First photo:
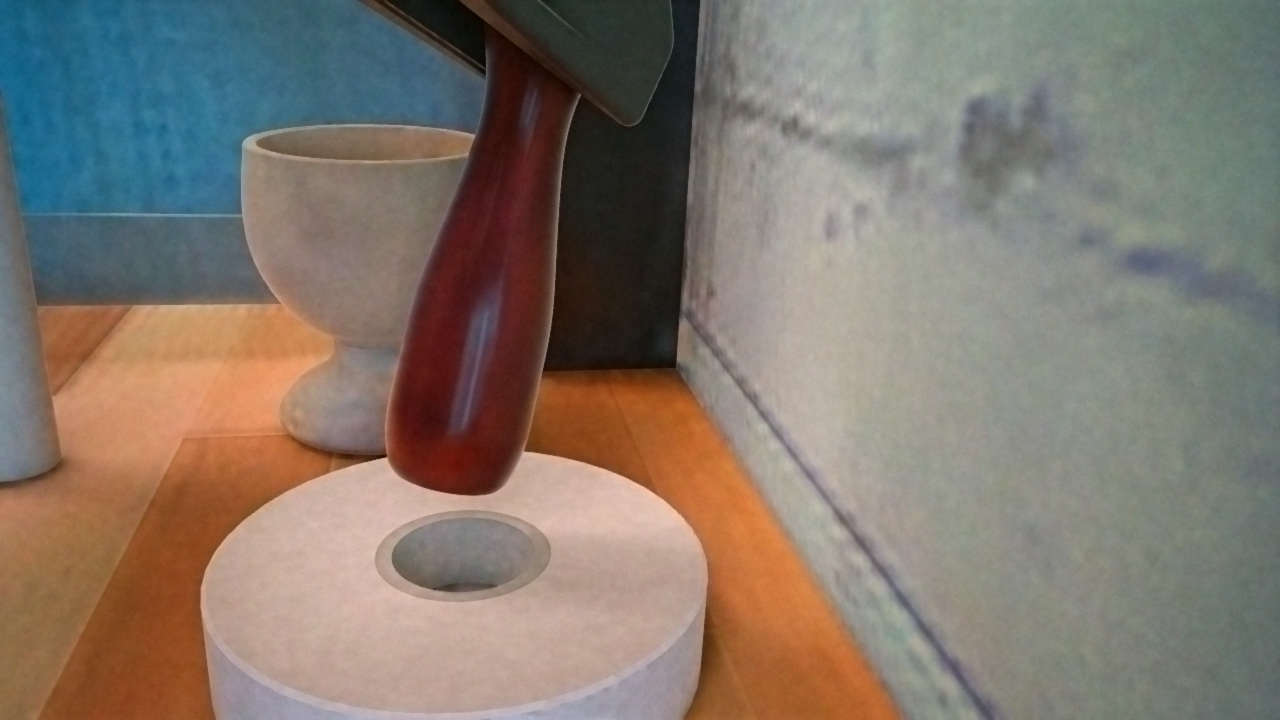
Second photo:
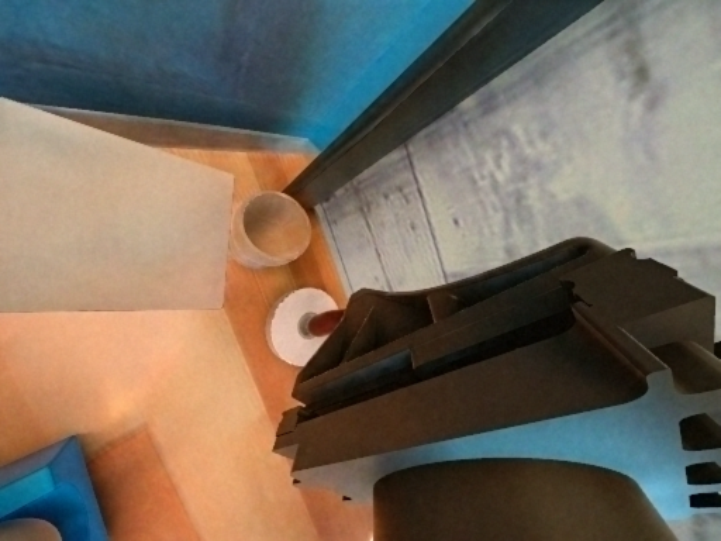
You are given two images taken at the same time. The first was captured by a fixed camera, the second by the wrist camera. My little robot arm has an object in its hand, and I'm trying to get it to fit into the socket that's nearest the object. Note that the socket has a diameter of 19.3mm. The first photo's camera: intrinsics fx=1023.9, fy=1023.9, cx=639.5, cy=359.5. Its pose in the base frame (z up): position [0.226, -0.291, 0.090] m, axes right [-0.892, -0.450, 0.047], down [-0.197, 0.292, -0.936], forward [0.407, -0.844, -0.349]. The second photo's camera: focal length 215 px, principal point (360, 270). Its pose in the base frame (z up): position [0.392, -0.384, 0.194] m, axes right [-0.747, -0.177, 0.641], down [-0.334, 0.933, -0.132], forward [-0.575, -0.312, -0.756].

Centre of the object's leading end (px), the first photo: (446, 475)
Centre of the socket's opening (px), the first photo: (464, 552)
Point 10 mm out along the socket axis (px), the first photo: (463, 487)
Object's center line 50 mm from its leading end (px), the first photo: (530, 99)
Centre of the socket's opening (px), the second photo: (310, 325)
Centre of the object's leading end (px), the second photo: (314, 327)
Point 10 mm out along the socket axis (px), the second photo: (315, 326)
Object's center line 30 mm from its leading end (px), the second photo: (338, 319)
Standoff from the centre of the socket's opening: 11.6 mm
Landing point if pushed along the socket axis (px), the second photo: (307, 326)
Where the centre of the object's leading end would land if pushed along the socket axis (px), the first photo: (448, 551)

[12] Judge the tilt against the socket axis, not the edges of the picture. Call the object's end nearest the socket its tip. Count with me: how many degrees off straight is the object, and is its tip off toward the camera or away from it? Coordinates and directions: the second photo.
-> 6 degrees, toward the camera.

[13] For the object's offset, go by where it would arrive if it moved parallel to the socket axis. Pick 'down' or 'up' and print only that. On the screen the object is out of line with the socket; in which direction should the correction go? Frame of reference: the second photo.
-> up

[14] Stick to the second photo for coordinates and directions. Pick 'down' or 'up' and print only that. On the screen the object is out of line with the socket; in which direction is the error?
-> down

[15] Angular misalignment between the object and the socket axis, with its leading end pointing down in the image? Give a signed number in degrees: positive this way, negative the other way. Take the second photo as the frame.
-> 15

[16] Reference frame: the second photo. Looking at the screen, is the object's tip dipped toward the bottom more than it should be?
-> Yes

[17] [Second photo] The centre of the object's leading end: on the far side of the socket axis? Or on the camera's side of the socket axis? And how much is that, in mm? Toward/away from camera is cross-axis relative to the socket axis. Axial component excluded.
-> Camera's side, 2.0 mm

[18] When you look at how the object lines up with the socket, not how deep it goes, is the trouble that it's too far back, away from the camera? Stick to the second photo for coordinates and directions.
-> No
